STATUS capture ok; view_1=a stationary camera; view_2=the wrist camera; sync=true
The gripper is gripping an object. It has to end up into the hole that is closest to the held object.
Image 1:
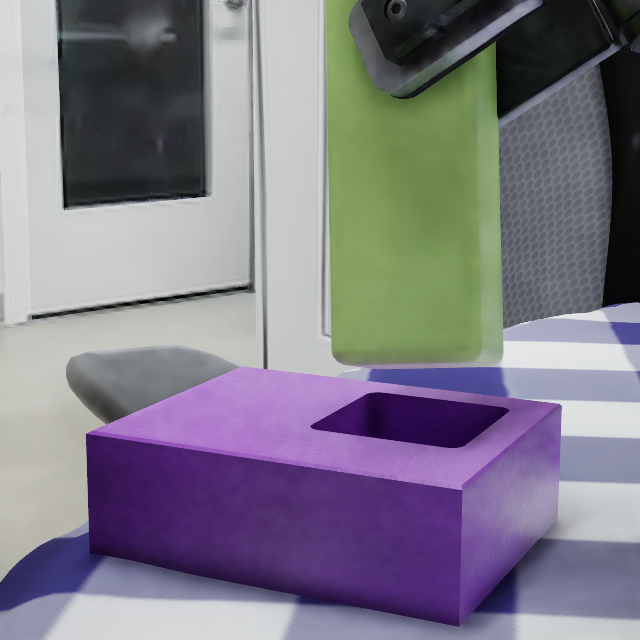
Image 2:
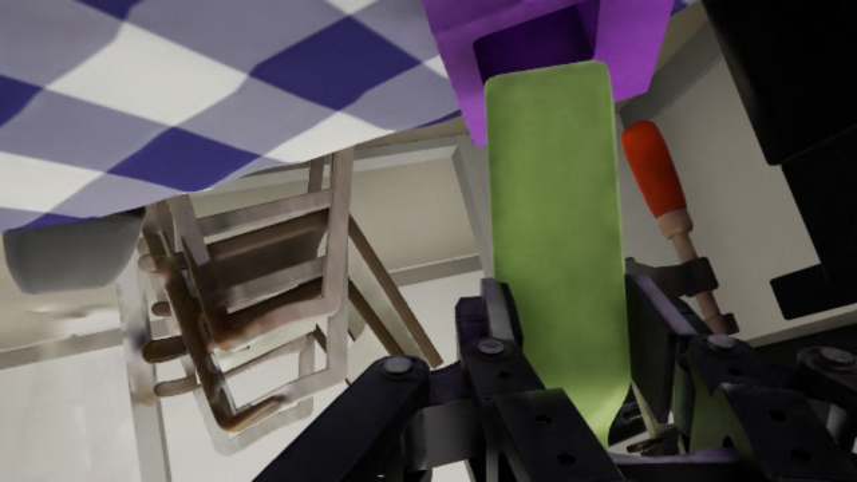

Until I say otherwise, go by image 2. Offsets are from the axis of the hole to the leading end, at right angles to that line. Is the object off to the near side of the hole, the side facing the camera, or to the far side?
near
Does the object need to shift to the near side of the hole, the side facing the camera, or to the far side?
far
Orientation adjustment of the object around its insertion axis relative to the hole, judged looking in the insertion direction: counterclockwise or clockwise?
clockwise
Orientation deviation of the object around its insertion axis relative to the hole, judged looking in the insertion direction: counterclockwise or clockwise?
counterclockwise
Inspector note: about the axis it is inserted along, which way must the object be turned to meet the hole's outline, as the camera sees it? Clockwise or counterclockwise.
clockwise
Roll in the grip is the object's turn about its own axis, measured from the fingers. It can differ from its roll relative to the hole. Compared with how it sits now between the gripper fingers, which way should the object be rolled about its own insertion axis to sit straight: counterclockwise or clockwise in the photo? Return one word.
clockwise
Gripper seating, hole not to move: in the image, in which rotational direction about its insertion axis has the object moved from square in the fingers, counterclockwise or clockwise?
Counterclockwise
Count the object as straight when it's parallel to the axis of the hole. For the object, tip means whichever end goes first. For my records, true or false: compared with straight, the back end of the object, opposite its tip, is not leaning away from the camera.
False
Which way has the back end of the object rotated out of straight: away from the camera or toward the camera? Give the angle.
Away from the camera, 6°
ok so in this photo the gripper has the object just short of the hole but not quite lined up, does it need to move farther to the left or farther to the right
farther to the left
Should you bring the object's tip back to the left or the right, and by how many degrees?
The left, 14°
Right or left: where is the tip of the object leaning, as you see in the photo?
right
